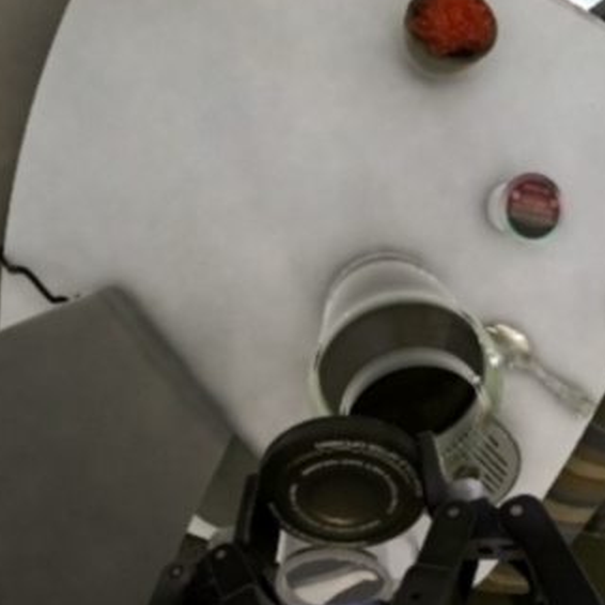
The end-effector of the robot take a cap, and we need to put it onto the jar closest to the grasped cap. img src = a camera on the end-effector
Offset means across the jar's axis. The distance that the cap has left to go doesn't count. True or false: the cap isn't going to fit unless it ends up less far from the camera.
True
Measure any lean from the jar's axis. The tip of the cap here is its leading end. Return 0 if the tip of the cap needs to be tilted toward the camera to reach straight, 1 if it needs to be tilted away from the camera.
1
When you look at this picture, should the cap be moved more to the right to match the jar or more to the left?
right
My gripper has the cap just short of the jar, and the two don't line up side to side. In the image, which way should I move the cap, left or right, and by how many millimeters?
Right, 30.2 mm
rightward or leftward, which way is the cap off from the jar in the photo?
leftward
